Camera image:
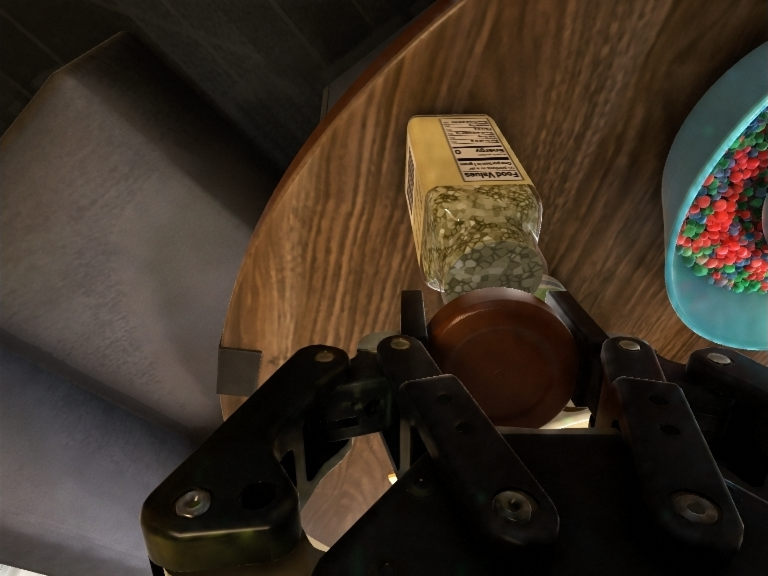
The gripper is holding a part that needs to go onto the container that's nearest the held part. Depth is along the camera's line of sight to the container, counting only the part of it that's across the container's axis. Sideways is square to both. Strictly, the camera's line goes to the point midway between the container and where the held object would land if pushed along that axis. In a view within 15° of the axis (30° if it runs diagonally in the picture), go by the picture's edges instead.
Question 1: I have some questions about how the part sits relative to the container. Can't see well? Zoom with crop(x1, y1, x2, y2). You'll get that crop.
crop(330, 160, 640, 470)
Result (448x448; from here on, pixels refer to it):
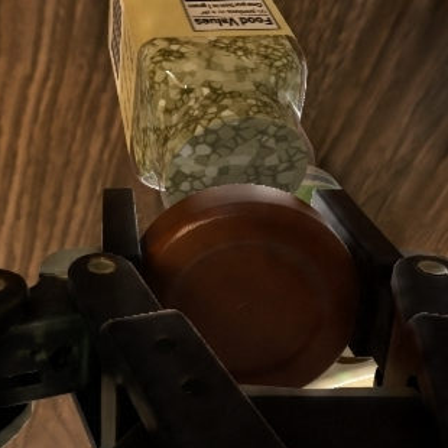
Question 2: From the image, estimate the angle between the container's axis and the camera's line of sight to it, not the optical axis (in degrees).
42.7°
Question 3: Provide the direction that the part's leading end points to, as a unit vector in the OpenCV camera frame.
[0.04, -0.33, 0.94]
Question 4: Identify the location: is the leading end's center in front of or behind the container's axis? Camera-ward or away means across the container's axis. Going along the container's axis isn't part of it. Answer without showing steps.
Behind
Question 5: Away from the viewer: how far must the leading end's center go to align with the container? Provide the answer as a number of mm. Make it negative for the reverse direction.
-1.5
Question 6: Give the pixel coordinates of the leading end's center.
[235, 283]
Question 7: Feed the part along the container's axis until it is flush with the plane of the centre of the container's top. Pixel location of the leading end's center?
[206, 194]
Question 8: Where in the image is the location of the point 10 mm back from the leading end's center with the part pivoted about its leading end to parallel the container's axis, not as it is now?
[247, 321]
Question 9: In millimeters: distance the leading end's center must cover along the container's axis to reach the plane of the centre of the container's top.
28.6 mm
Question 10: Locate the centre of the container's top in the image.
[237, 179]
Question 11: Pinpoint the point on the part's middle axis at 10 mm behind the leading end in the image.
[243, 307]
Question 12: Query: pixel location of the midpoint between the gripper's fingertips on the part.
[216, 223]
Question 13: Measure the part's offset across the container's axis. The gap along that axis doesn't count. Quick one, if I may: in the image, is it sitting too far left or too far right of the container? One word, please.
left
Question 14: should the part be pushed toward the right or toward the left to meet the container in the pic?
toward the right
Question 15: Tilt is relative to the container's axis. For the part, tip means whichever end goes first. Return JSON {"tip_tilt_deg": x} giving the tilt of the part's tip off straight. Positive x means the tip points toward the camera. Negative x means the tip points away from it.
{"tip_tilt_deg": -21.5}
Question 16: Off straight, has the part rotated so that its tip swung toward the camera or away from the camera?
Away from the camera
